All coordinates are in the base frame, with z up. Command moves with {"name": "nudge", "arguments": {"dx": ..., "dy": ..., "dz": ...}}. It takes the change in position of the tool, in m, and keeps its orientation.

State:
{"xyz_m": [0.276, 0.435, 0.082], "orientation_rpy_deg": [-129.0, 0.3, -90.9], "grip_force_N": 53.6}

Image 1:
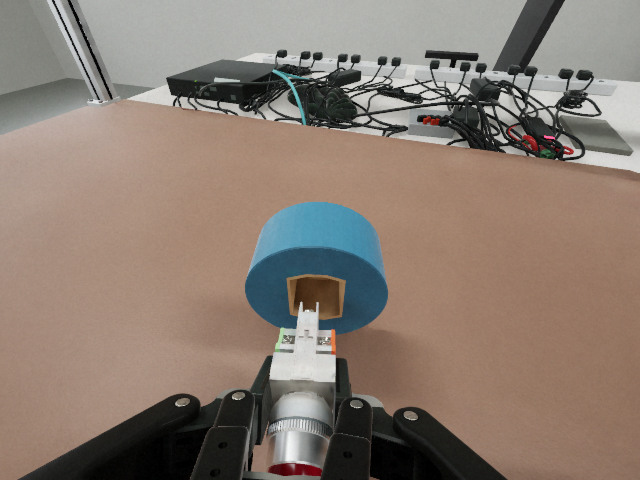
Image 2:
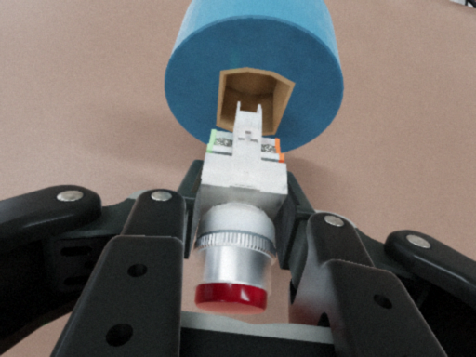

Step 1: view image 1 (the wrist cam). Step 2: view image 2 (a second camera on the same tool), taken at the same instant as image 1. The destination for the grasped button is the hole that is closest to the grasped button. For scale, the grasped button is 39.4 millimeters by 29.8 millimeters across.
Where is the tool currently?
[0.276, 0.435, 0.082]
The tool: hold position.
{"name": "nudge", "arguments": {"dx": 0.000, "dy": 0.000, "dz": 0.000}}
